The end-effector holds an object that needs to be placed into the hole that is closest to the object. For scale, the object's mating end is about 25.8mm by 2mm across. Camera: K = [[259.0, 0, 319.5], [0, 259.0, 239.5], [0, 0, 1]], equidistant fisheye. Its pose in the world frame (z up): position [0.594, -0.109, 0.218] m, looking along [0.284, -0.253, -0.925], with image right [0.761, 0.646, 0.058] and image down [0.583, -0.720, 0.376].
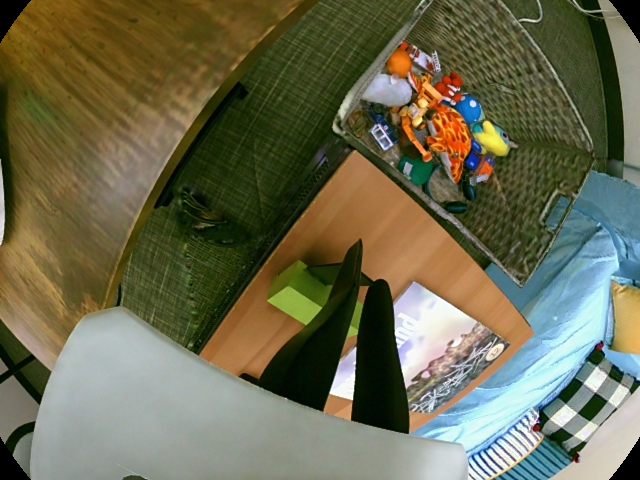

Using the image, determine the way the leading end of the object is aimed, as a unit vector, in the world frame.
[0.00, -0.61, -0.80]
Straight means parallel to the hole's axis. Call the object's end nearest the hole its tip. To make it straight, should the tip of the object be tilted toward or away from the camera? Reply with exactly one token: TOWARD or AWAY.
TOWARD
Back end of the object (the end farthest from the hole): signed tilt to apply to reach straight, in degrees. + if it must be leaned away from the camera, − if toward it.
24°
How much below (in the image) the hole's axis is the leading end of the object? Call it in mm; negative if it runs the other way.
-0.4
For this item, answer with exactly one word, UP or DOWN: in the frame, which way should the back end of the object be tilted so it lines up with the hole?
UP
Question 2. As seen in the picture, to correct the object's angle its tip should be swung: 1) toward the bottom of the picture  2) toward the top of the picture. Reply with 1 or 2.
1
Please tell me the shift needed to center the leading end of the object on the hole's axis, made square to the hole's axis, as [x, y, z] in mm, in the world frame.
[0.1, -0.3, 0.5]
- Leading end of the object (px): (317, 276)
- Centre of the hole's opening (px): (315, 277)
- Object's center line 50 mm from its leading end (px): (348, 275)
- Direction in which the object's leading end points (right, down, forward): [-0.44, 0.14, 0.89]
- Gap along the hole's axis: 2.0 mm
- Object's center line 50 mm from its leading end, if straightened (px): (358, 248)
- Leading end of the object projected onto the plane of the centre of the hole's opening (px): (315, 276)
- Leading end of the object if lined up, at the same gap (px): (316, 276)
